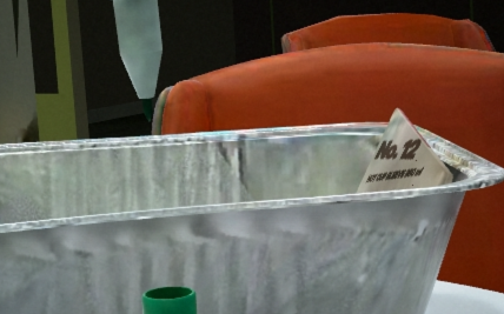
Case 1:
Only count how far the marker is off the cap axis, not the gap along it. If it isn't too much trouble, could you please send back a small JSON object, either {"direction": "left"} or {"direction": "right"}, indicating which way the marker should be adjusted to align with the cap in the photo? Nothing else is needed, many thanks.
{"direction": "right"}
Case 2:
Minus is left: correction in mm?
1.6 mm
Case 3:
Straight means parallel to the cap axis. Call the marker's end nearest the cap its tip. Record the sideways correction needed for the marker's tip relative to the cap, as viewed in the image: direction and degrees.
Left, 3°
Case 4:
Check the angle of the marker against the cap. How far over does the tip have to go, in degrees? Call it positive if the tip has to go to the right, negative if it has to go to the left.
-3°
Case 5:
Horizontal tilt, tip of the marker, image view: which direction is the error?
Right
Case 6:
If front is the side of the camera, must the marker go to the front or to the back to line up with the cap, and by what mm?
To the front, 2.8 mm.
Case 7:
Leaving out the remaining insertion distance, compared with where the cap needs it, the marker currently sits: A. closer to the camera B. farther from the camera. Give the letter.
B
